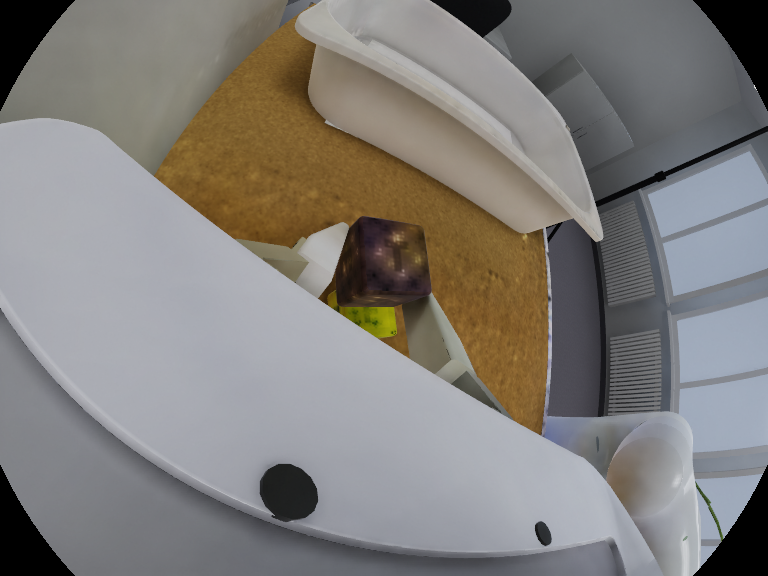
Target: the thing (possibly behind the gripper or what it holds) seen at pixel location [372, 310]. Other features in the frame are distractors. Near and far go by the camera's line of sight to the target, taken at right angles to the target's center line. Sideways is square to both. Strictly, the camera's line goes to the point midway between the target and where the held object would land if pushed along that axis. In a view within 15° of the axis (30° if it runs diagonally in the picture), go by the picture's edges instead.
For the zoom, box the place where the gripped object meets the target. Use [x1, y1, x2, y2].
[260, 200, 420, 360]
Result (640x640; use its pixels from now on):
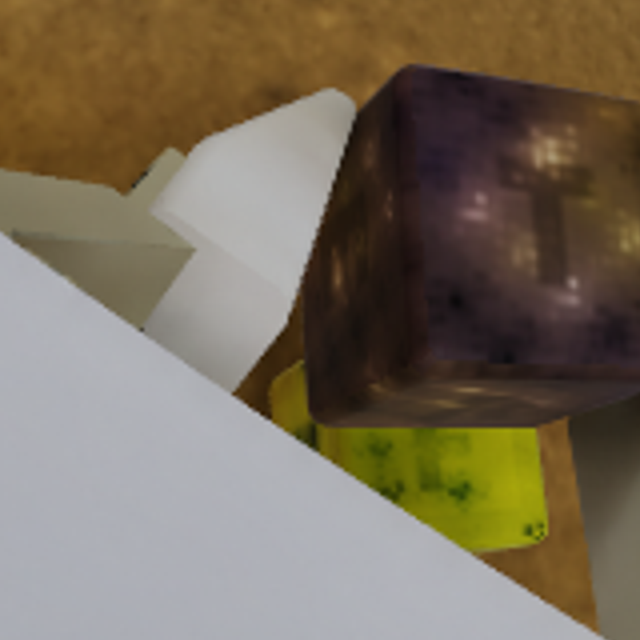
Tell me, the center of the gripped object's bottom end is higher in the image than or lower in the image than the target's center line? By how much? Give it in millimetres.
Higher, 20.7 mm
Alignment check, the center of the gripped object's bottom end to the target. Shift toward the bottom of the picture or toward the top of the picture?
Down
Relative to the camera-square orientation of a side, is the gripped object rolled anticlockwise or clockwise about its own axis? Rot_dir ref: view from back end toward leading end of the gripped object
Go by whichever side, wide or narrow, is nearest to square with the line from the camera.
Clockwise
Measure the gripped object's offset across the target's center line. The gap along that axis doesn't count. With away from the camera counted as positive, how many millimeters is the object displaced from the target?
-8.7 mm
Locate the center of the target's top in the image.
(448, 440)
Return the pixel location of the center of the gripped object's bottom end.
(418, 302)
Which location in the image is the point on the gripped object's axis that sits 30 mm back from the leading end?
(526, 236)
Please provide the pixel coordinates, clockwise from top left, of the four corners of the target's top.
(337, 335), (527, 335), (552, 537), (359, 557)
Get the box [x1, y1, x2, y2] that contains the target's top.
[337, 335, 552, 557]
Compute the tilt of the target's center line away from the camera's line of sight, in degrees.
28°
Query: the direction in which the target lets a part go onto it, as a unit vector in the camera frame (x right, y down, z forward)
[-0.48, 0.22, 0.85]
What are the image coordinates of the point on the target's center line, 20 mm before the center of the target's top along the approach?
(507, 419)
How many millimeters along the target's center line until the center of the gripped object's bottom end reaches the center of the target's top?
26.0 mm
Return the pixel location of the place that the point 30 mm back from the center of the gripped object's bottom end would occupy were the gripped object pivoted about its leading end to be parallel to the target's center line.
(525, 237)
